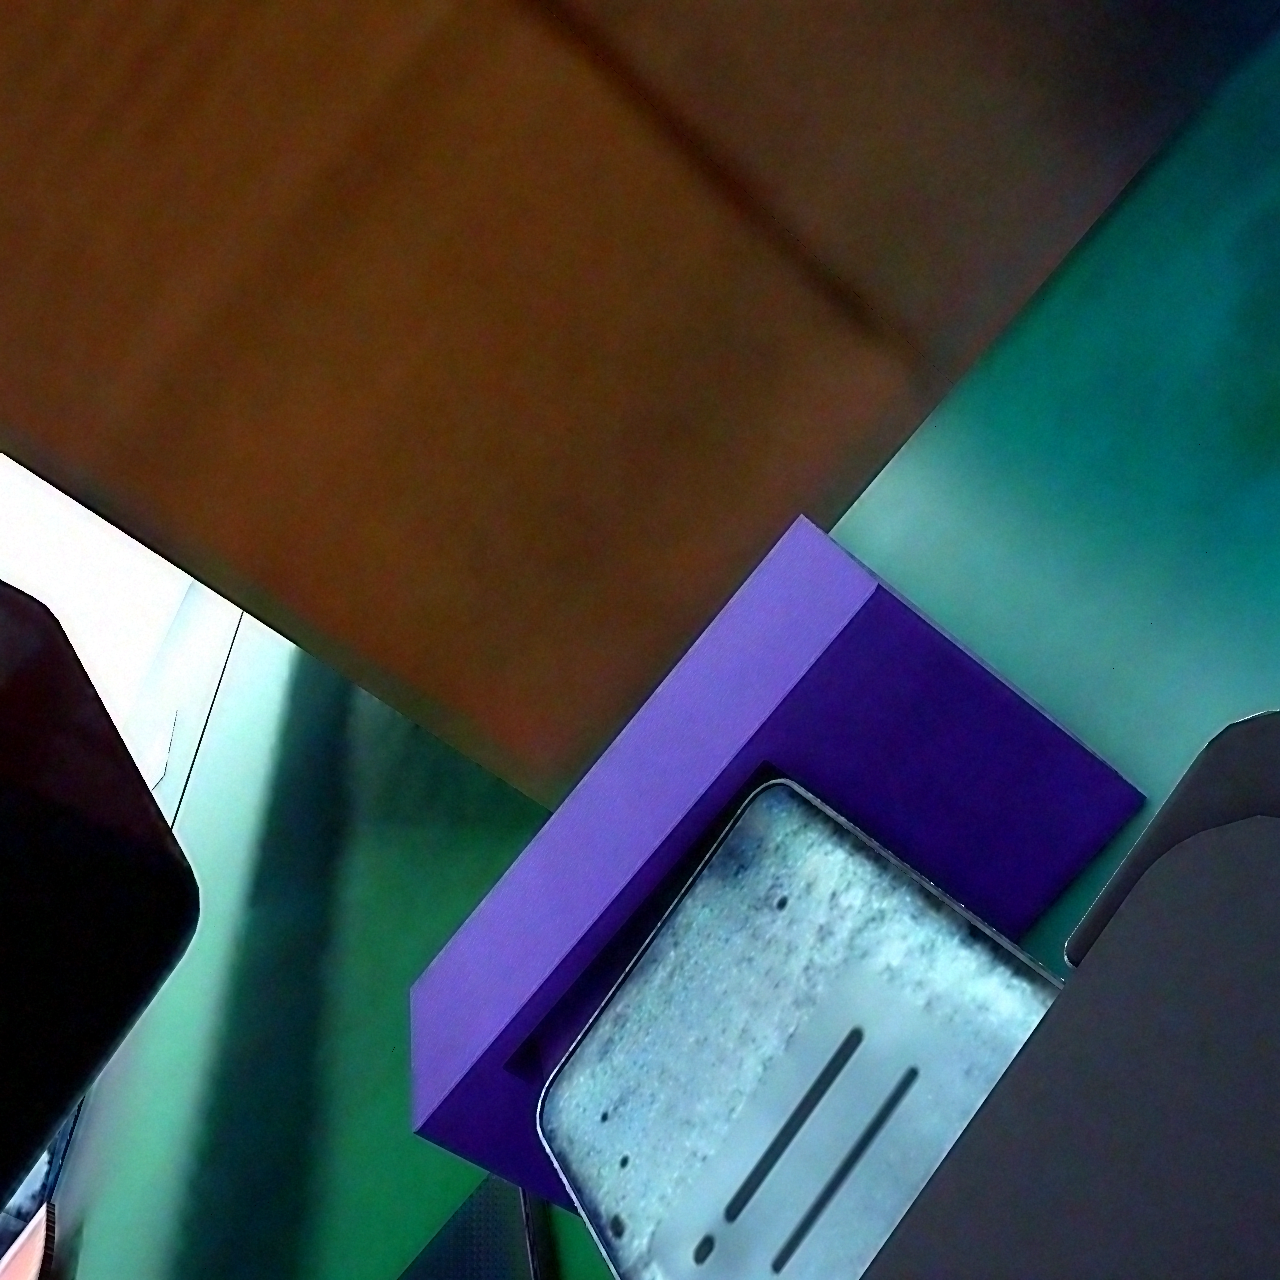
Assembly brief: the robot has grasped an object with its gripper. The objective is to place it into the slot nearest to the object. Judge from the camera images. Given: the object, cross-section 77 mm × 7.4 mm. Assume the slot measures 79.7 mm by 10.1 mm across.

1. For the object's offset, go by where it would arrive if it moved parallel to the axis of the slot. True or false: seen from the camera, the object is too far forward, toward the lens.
True

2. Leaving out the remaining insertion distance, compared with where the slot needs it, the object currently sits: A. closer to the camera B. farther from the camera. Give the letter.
A

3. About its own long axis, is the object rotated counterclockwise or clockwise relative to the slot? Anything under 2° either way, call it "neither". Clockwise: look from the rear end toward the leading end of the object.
neither

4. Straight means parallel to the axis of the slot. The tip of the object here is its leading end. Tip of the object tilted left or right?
Left
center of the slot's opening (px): (649, 930)
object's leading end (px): (661, 945)
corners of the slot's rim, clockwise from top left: (764, 758), (804, 786), (542, 1090), (500, 1068)
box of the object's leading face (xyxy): [537, 782, 779, 1103]
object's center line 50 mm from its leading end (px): (797, 1105)
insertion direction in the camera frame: [-0.17, -0.35, 0.92]
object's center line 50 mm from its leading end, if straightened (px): (724, 1136)
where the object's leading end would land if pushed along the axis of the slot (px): (652, 918)
